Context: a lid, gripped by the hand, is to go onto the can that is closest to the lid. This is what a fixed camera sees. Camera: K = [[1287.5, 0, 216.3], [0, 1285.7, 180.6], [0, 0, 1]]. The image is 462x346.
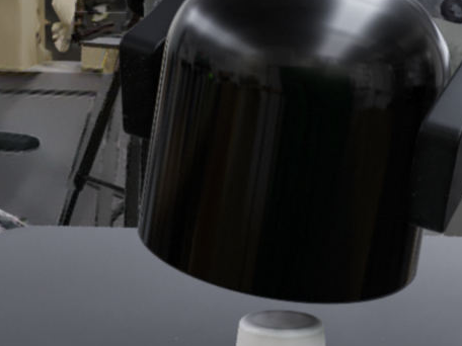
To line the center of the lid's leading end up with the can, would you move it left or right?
right
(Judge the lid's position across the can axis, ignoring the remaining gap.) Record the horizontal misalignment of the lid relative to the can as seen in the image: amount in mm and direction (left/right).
1 mm left
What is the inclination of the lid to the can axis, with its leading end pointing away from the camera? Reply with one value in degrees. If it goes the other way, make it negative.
9
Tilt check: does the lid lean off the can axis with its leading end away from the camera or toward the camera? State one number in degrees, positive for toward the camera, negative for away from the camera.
-9
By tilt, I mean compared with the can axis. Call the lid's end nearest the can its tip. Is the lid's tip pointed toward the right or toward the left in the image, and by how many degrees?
Toward the left, 7°
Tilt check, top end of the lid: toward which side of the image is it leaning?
Right
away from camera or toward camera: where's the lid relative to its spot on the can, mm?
away from camera, 10 mm
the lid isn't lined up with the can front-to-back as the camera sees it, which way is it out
back, away from the camera
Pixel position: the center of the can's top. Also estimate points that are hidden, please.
(281, 319)
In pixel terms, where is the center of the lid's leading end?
(276, 244)
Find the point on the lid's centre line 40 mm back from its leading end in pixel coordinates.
(311, 40)
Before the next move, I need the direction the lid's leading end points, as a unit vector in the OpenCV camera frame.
[-0.14, 0.94, 0.31]
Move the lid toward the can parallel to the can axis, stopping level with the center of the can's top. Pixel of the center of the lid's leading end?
(274, 305)
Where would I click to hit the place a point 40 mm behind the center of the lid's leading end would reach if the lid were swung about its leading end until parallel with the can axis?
(283, 33)
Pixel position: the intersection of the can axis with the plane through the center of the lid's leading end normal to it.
(283, 255)
